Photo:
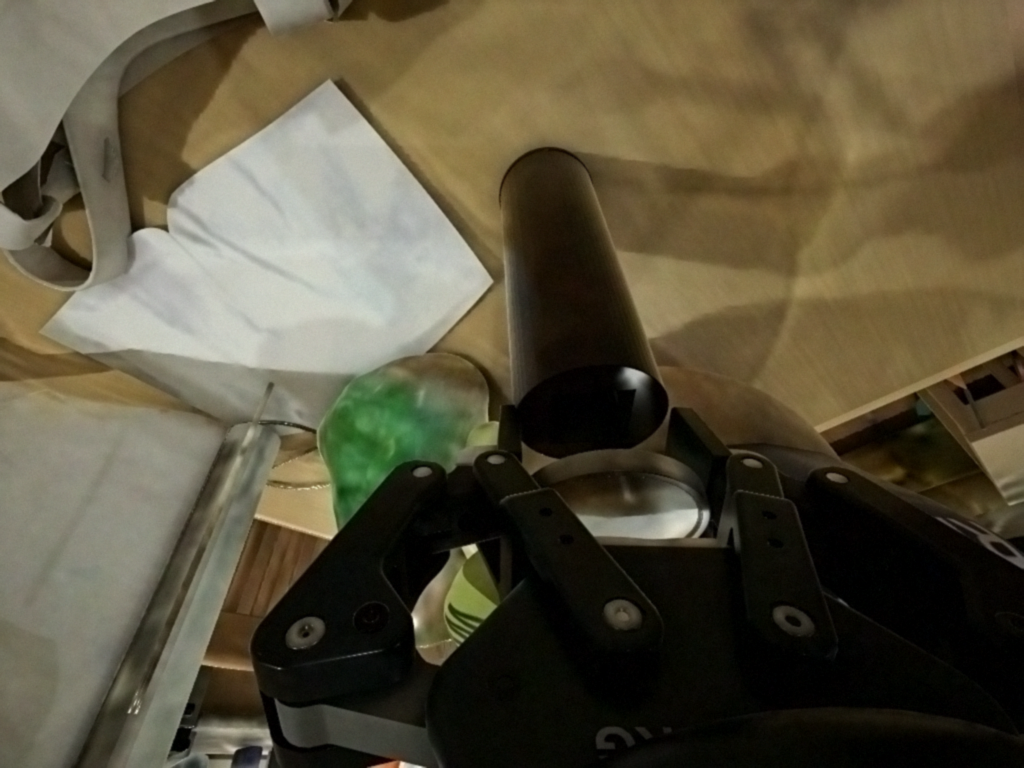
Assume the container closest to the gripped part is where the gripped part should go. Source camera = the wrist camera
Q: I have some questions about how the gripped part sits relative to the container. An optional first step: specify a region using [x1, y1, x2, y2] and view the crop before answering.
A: [420, 290, 760, 630]
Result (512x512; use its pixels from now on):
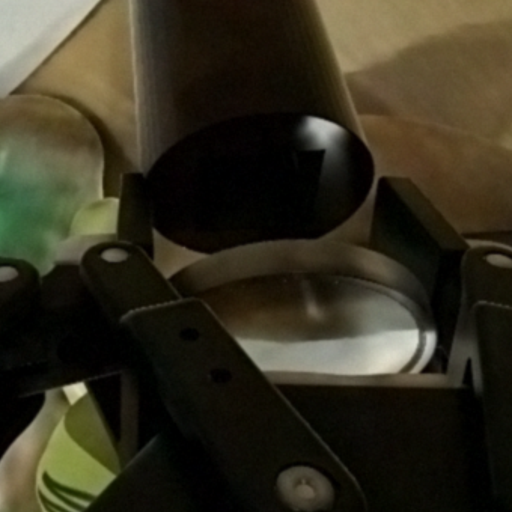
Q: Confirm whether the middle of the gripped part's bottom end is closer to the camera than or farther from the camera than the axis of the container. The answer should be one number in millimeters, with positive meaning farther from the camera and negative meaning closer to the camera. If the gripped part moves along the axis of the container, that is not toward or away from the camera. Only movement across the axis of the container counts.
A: -0.8
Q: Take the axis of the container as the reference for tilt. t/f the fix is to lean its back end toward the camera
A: false
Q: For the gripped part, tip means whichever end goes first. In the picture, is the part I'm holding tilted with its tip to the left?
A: No
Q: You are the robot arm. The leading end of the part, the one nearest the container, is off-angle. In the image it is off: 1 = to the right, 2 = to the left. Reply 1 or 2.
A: 1
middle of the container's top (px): (256, 193)
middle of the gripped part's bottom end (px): (282, 323)
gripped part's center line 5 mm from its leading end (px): (285, 346)
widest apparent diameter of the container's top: 236 px
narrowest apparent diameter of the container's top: 141 px
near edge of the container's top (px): (241, 115)
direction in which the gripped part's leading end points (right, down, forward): [0.03, -0.71, 0.71]
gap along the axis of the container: 33.7 mm
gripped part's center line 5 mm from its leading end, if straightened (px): (286, 346)
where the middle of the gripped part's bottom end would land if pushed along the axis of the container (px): (255, 191)
